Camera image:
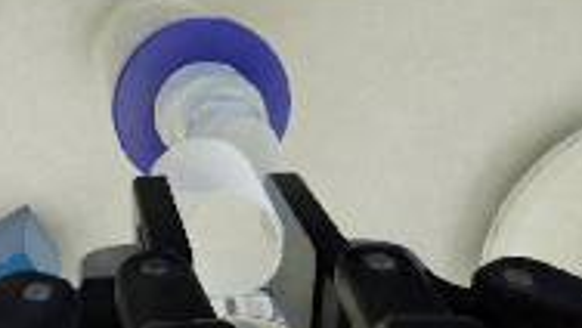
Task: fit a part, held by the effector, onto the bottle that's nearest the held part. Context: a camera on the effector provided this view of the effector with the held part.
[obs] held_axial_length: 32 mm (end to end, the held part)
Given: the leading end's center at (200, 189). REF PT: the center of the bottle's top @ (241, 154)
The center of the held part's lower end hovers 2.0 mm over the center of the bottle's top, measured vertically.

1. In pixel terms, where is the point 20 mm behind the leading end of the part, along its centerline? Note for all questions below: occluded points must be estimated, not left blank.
(217, 225)

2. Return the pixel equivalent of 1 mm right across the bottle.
4.5

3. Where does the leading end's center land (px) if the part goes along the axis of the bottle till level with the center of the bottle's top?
(199, 187)

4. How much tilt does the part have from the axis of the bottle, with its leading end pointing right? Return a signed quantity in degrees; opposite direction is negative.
-1

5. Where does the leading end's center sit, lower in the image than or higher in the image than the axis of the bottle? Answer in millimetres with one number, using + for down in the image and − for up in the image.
8

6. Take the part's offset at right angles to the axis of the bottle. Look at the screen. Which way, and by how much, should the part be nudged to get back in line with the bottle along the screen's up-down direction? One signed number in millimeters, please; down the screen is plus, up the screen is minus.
-8 mm

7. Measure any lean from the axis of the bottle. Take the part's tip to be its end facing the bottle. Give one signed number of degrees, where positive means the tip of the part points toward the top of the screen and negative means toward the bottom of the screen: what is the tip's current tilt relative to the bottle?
4

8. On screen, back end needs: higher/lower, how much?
Higher, 4°
